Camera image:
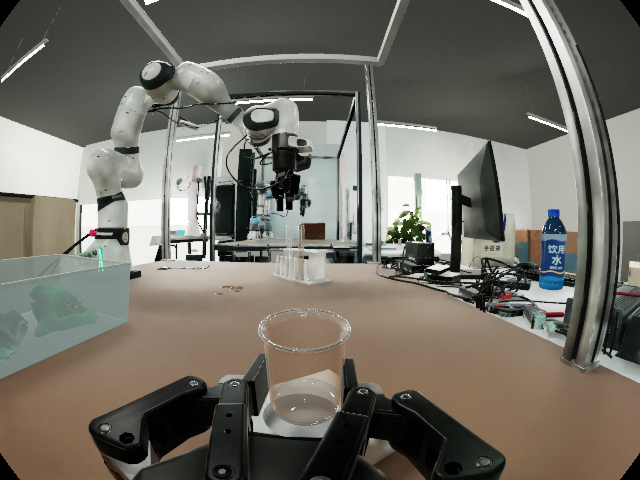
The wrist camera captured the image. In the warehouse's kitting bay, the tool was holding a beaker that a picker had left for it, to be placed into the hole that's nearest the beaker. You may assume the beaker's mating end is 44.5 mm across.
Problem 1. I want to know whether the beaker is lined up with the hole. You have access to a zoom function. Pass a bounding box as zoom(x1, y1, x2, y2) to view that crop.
zoom(190, 270, 390, 470)
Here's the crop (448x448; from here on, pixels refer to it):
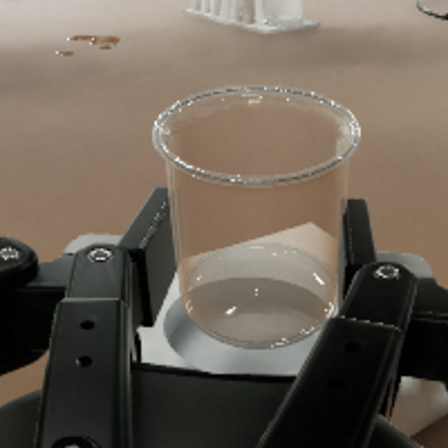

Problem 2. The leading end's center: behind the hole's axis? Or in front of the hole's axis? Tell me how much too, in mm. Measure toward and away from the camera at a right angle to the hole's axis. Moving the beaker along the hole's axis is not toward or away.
behind, 0.5 mm

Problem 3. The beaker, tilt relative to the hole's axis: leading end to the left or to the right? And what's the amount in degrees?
right, 1 degree

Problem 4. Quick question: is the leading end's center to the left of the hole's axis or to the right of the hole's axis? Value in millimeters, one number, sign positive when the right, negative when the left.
3.2

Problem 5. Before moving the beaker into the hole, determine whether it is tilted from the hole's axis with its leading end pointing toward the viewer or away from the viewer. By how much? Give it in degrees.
away, 8 degrees

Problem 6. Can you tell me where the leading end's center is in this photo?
(260, 300)

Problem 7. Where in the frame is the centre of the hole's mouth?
(249, 322)

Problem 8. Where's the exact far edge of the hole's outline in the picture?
(248, 276)

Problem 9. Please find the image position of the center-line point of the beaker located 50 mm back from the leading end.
(256, 155)

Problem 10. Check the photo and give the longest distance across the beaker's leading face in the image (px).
148 px

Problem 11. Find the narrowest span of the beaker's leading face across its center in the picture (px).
97 px

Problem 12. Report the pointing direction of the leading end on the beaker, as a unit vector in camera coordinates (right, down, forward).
[-0.01, 0.99, 0.16]

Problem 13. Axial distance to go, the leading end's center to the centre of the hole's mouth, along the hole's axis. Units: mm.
8.2 mm

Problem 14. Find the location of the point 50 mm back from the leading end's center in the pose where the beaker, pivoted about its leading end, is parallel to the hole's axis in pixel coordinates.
(258, 144)

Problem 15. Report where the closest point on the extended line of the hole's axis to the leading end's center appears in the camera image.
(248, 301)

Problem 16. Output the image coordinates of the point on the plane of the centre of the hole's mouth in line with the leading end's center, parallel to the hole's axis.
(260, 321)

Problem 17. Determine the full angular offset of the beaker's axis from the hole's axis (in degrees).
8 degrees
